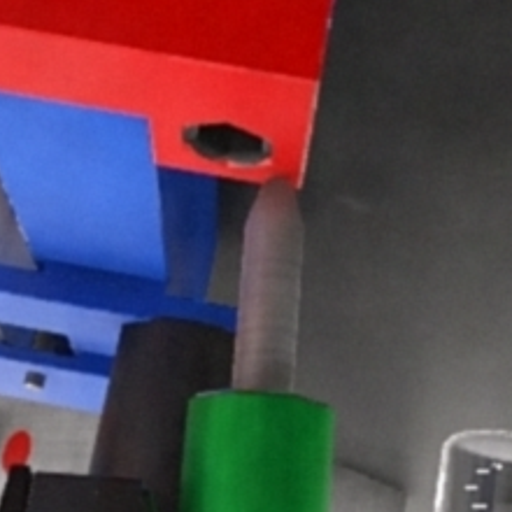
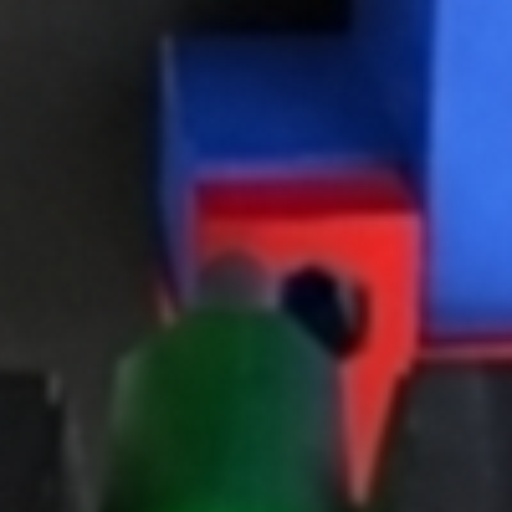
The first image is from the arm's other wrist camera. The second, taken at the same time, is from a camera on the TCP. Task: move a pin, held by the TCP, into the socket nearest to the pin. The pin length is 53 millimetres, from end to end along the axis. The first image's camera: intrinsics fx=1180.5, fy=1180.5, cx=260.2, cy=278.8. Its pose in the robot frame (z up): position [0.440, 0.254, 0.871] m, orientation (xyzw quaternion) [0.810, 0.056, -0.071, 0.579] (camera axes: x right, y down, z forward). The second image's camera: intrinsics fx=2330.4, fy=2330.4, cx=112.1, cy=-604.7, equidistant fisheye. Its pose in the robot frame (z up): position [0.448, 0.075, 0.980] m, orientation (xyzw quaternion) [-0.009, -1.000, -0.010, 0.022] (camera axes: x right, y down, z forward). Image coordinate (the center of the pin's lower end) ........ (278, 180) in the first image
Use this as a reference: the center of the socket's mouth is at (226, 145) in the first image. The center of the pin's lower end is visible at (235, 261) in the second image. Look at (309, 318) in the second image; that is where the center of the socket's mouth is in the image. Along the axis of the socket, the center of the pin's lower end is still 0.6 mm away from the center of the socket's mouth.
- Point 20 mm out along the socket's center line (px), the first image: (187, 332)
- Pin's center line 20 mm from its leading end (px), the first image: (264, 365)
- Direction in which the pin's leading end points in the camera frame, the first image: [0.08, -0.94, 0.32]
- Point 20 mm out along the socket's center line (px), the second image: (347, 436)
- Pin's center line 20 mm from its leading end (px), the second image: (232, 376)
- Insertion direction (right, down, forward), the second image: [-0.04, -0.02, 1.00]
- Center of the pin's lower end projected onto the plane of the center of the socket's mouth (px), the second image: (234, 258)
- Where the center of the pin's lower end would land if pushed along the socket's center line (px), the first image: (279, 175)
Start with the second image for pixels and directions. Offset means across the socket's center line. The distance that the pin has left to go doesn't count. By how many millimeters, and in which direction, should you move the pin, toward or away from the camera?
6.4 mm away from the camera
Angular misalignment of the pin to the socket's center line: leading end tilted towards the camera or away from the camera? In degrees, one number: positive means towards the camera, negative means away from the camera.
-2
